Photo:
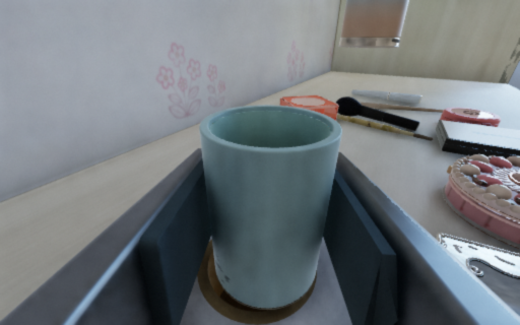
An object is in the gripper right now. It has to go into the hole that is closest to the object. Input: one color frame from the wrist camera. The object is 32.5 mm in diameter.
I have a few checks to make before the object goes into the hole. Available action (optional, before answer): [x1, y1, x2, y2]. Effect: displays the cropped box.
[100, 15, 410, 325]
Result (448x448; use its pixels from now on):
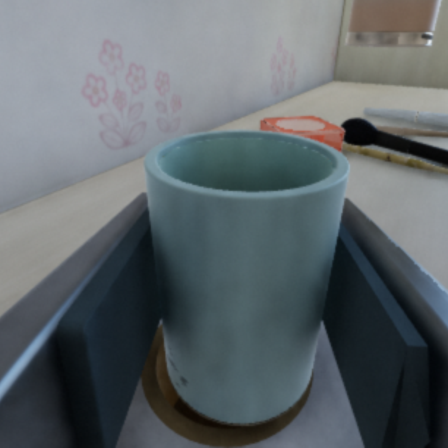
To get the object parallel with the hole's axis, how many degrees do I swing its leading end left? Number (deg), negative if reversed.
0
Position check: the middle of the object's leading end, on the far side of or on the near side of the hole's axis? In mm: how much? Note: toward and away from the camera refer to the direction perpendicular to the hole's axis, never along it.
2.1 mm to the near side
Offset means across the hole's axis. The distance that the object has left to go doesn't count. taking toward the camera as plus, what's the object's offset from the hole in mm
+2.1 mm
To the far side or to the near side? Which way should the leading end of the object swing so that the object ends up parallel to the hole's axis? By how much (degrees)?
0°
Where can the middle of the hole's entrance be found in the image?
(227, 355)
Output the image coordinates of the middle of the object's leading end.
(239, 356)
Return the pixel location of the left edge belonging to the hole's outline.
(157, 354)
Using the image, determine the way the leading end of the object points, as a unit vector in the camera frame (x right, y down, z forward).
[-0.01, 0.88, 0.47]
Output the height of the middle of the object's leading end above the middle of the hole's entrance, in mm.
2.6
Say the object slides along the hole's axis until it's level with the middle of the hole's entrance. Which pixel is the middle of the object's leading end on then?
(239, 363)
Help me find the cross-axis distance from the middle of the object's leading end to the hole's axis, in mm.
3.4
